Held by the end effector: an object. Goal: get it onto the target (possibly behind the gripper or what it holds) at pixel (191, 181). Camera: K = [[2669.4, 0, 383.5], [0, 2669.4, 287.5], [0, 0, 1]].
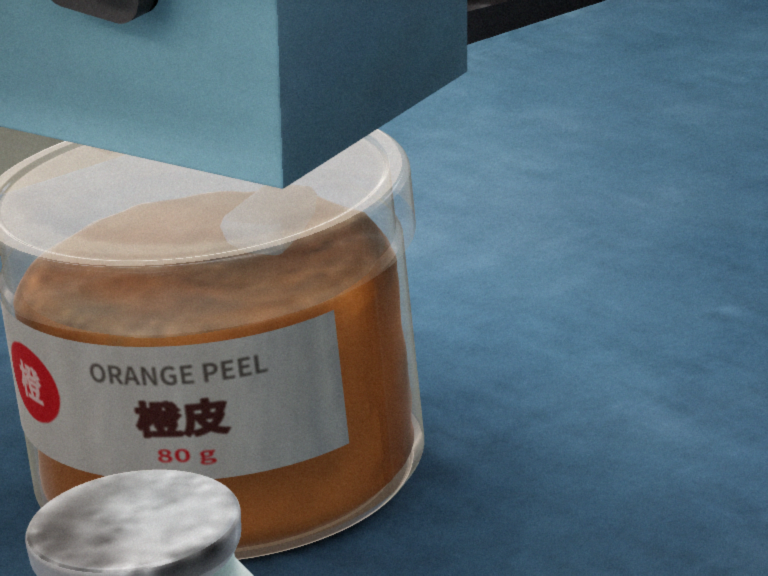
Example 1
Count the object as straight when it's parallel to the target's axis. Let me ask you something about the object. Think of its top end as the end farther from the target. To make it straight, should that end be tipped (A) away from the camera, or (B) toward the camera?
A

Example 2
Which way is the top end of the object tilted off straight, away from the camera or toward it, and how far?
Toward the camera, 2 degrees

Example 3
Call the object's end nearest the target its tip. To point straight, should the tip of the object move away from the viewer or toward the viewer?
toward

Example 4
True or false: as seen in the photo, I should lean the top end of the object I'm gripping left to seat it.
True

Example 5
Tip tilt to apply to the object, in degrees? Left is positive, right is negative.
-5°

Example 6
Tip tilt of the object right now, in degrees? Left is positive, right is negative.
+5°

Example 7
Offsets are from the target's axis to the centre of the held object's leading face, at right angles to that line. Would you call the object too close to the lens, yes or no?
No

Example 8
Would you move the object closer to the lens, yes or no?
Yes

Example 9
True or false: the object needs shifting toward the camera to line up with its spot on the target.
True

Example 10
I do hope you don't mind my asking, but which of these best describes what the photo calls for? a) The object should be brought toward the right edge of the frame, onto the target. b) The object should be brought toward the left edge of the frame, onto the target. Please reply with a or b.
b

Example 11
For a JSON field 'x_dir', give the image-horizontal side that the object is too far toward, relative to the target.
right

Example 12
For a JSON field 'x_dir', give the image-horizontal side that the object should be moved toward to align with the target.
left
